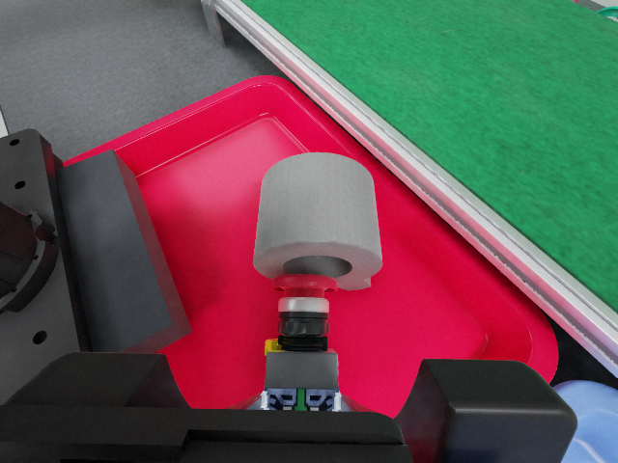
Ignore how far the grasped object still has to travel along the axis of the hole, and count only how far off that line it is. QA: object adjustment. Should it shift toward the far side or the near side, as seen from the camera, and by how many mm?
Near side, 5 mm

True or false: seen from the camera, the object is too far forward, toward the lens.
False

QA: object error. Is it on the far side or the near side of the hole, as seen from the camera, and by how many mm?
Far side, 5 mm

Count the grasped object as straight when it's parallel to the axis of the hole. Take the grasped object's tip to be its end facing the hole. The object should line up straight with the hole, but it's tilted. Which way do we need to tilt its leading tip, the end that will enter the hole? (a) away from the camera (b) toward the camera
a

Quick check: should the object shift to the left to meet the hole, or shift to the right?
It should shift to the right.

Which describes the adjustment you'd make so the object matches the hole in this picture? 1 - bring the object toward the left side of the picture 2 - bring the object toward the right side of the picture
2
